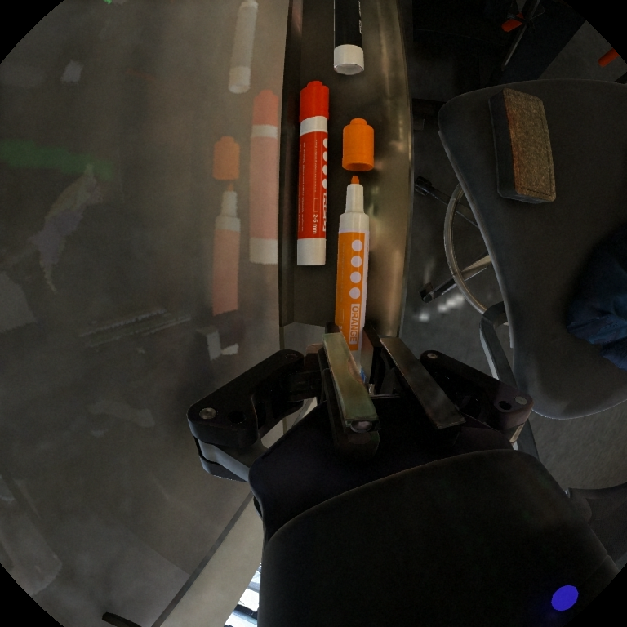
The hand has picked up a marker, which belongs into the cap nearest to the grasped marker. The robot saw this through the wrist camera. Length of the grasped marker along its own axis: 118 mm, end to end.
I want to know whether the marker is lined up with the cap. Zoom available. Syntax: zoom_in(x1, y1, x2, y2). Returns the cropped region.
zoom_in(310, 130, 410, 230)
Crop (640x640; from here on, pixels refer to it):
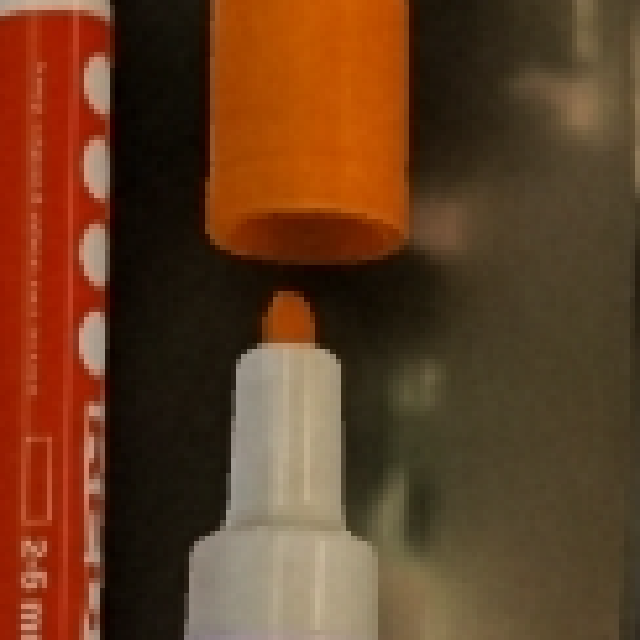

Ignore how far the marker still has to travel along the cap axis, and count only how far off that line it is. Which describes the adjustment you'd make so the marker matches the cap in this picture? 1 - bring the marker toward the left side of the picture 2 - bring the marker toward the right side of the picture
2

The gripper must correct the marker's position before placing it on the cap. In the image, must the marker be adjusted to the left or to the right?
To the right

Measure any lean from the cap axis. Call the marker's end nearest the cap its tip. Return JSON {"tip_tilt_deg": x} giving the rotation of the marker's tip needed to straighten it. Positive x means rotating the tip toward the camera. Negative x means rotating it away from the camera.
{"tip_tilt_deg": 6}

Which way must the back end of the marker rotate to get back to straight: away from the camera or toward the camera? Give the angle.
Away from the camera, 6°

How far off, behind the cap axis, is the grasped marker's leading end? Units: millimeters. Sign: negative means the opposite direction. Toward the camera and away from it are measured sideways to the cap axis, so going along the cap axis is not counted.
+4
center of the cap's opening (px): [307, 237]
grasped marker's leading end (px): [289, 295]
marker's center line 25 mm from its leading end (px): [289, 551]
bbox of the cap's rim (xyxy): [229, 213, 384, 260]
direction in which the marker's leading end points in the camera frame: [0.03, -0.99, -0.12]
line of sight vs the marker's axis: 68°
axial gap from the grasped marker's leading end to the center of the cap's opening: 5 mm
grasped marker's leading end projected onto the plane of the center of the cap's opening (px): [290, 250]
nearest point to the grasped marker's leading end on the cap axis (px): [306, 283]
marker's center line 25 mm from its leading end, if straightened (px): [284, 556]
